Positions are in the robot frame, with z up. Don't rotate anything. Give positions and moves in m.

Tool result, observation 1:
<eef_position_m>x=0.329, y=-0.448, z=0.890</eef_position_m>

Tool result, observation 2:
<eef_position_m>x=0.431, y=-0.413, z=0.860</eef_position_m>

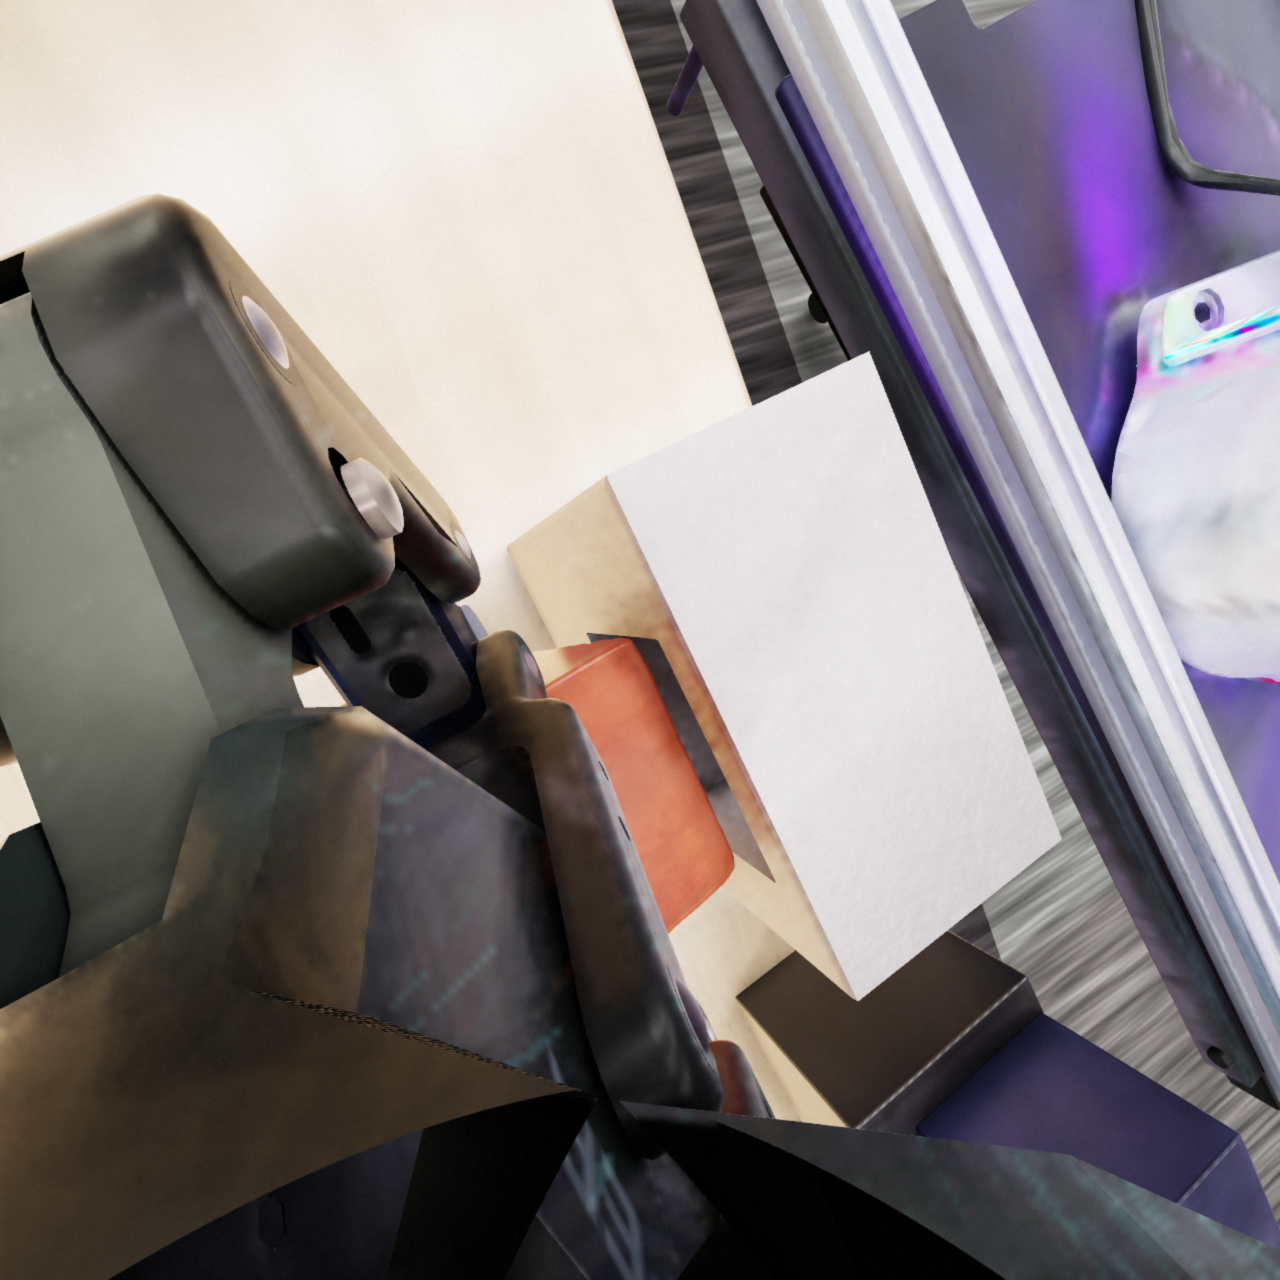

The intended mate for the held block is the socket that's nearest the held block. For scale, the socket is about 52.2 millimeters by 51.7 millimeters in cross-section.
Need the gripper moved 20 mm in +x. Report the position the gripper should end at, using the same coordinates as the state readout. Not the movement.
x=0.451, y=-0.413, z=0.860
